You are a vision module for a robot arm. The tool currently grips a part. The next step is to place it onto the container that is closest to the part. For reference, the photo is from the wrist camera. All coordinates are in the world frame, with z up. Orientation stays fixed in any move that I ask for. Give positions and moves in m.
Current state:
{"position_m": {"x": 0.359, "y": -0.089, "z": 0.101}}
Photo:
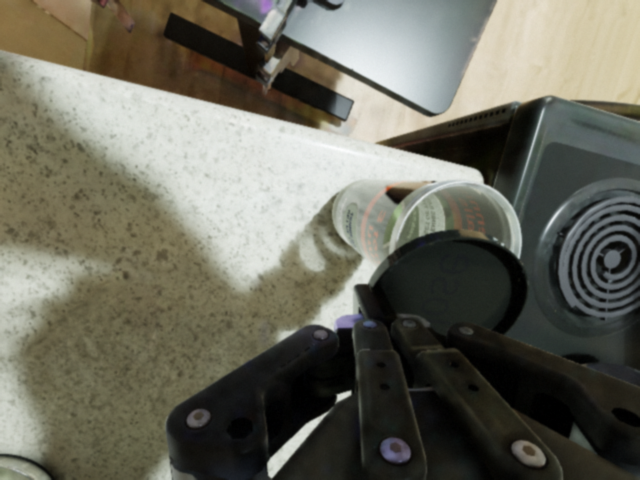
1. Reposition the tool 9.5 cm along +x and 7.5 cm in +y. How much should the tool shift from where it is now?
{"x": 0.095, "y": 0.075, "z": 0.000}
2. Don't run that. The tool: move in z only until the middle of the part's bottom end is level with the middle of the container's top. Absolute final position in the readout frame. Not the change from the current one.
{"x": 0.359, "y": -0.089, "z": 0.080}
